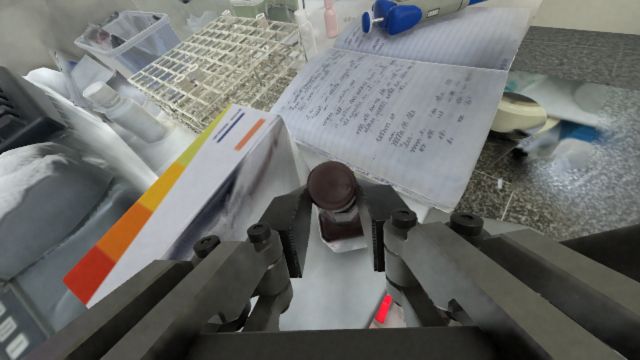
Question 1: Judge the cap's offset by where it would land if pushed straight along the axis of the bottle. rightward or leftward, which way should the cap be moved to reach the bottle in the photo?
rightward
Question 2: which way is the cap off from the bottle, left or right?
left
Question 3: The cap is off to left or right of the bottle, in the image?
Left
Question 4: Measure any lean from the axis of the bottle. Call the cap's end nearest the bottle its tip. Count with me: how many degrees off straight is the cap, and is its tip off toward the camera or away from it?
15 degrees, away from the camera.
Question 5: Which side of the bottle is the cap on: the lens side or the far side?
the far side
